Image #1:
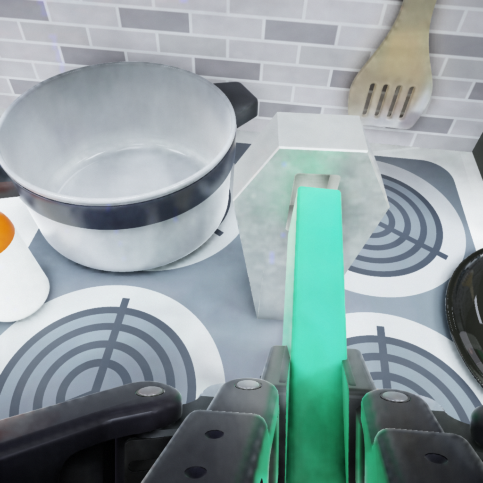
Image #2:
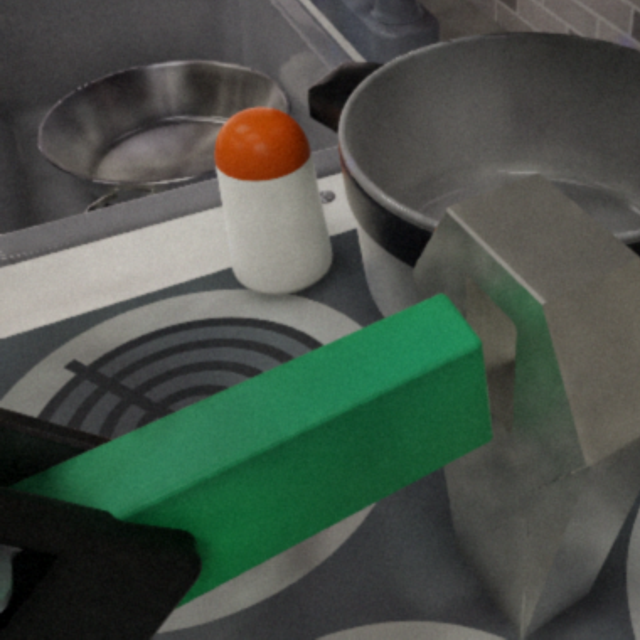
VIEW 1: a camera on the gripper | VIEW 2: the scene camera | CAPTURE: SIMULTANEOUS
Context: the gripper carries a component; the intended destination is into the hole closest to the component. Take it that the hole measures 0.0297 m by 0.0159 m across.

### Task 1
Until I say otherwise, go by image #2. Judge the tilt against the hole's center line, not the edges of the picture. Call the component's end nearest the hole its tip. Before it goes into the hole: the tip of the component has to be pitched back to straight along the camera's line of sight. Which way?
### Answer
Away from the lens
